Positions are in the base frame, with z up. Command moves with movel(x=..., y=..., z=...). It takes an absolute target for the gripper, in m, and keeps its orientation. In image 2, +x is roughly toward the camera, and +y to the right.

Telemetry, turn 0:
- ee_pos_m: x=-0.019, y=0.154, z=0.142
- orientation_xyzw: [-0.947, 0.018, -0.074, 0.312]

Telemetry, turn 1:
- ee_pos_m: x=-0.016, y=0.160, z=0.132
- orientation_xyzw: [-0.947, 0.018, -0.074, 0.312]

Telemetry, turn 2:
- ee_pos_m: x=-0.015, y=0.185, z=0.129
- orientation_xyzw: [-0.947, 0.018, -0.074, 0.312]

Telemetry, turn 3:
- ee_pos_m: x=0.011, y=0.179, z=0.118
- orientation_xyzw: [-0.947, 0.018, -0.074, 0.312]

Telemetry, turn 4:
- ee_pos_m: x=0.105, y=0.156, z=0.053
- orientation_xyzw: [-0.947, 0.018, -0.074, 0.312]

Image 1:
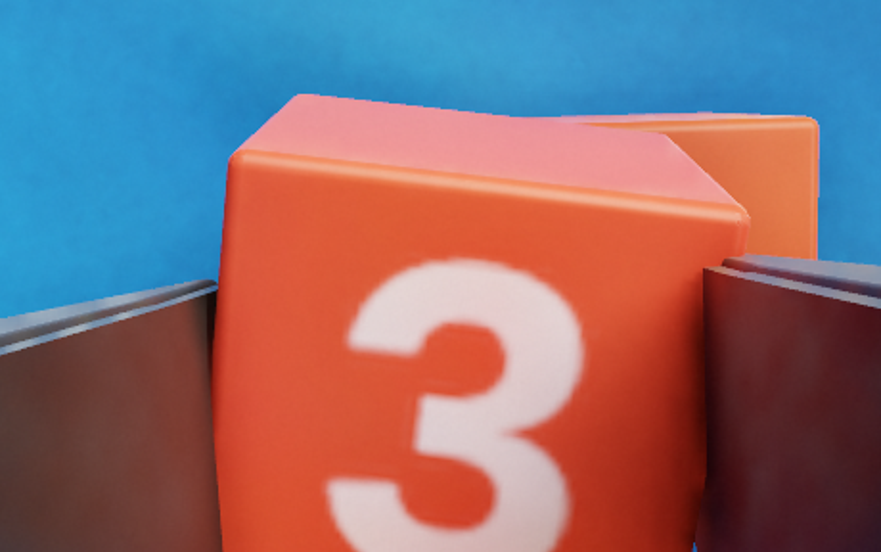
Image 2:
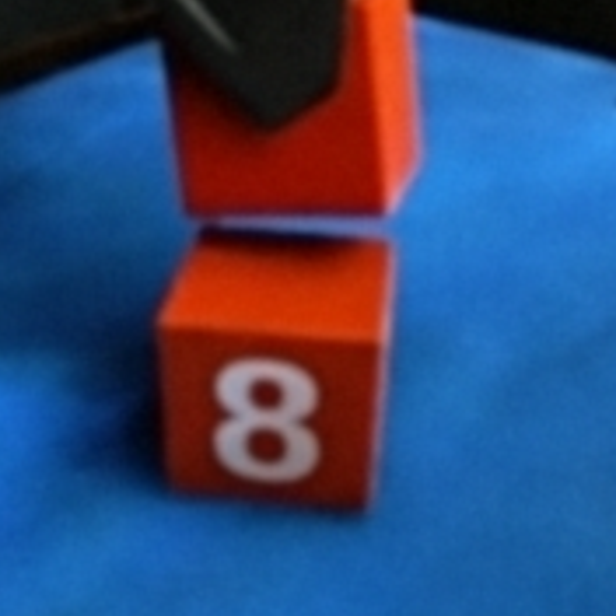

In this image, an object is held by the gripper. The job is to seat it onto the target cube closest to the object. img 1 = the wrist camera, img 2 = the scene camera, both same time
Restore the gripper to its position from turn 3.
movel(x=0.011, y=0.179, z=0.118)
